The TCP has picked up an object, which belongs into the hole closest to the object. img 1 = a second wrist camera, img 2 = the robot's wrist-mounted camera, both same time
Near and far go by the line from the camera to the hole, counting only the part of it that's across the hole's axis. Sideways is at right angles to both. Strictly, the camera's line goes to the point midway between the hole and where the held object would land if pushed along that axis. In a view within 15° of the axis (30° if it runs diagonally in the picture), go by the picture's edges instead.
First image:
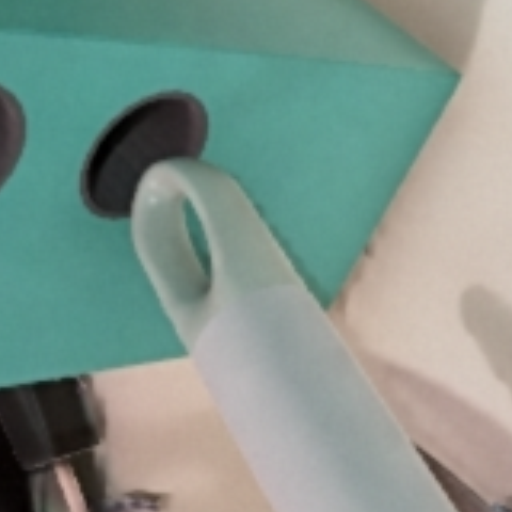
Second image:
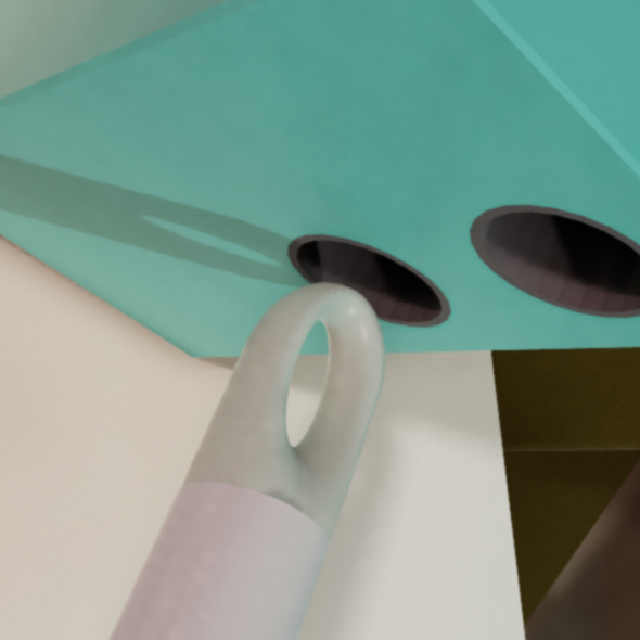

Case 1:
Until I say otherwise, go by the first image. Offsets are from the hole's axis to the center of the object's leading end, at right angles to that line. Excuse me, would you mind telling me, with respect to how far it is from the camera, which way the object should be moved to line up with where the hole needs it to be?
Nearer the camera
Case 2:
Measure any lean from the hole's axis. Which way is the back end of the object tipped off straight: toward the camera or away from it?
The back end is tipped toward the camera.
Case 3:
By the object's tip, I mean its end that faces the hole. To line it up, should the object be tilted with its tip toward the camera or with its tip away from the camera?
Tilt it 8° with its tip toward the camera.
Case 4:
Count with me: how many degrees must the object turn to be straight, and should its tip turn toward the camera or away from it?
8 degrees, toward the camera.
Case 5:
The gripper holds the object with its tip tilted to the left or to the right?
The tip is tilted to the right.
